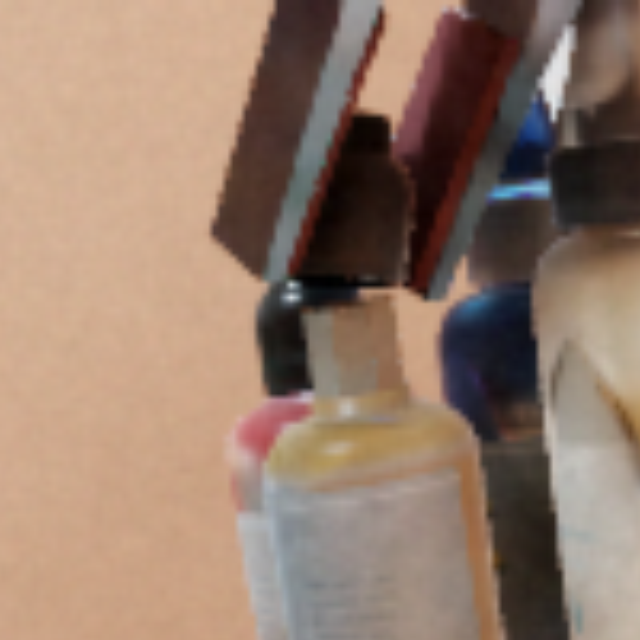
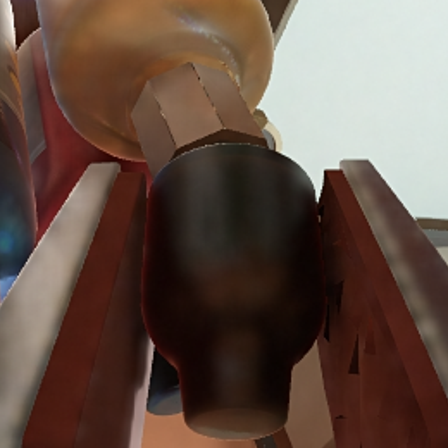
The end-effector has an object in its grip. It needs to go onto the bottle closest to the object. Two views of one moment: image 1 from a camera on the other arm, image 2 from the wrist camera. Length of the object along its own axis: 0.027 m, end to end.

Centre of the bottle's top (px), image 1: (348, 303)
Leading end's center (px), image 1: (340, 282)
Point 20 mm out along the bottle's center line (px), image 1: (332, 180)
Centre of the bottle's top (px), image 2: (217, 178)
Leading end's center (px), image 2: (231, 201)
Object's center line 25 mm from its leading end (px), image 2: (234, 404)
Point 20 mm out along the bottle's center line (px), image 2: (277, 312)
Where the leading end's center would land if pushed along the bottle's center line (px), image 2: (222, 180)
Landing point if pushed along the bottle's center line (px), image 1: (343, 304)
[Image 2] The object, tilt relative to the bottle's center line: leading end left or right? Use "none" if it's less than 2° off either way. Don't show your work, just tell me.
Right
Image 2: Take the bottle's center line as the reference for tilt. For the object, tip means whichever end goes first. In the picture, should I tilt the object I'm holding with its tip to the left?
Yes
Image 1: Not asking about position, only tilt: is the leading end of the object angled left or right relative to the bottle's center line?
Left
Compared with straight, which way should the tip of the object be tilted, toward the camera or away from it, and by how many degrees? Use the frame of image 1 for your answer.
Away from the camera, 11.3°
